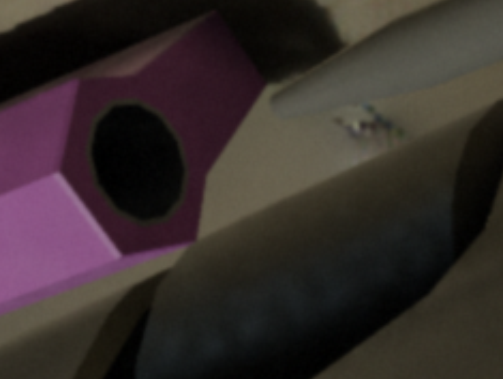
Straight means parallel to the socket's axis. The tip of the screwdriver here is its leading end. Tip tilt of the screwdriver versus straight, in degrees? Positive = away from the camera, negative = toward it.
+8°
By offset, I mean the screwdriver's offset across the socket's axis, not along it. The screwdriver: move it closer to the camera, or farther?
Farther
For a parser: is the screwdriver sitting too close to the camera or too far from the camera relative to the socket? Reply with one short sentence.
It is too close to the camera.
